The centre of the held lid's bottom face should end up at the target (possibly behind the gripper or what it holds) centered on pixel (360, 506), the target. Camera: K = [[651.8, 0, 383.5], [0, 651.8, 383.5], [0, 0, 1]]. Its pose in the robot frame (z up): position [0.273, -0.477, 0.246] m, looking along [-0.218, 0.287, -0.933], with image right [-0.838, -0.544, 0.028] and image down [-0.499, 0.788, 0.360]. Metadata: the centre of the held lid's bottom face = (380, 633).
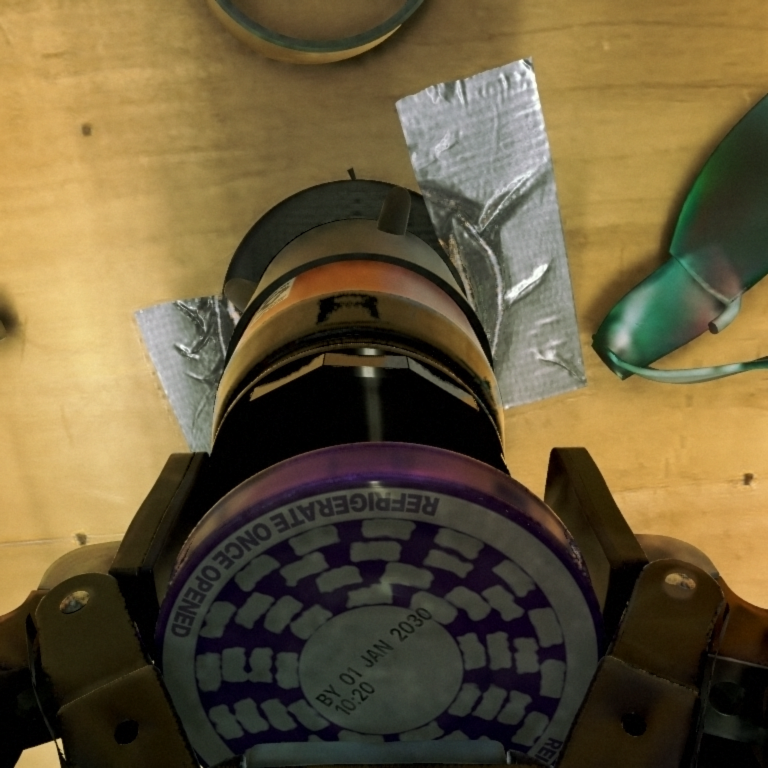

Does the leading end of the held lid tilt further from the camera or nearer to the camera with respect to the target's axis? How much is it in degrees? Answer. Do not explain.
further, 1 degree
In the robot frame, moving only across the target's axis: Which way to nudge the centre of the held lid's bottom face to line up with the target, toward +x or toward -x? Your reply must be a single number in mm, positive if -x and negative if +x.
-5.4
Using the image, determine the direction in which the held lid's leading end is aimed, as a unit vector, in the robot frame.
[-0.02, 0.01, -1.00]
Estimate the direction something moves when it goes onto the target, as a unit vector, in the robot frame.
[0.00, 0.00, -1.00]
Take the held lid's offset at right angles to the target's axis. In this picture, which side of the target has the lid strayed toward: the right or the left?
It has strayed toward the right.
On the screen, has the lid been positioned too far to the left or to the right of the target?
It has been positioned too far to the right.
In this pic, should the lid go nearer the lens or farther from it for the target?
Nearer
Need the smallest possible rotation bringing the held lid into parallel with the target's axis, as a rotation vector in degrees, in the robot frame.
[0, -1, 0]
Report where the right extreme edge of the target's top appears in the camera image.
(510, 504)
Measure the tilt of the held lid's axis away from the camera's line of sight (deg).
41 degrees
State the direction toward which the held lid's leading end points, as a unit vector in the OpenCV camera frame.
[-0.01, -0.34, 0.94]
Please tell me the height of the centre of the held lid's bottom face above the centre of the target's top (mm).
29.4 mm
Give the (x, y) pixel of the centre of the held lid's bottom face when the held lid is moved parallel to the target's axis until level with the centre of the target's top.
(376, 527)
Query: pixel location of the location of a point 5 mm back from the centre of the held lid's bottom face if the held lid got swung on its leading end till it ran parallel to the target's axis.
(381, 657)
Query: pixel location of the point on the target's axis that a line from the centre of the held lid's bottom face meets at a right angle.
(359, 608)
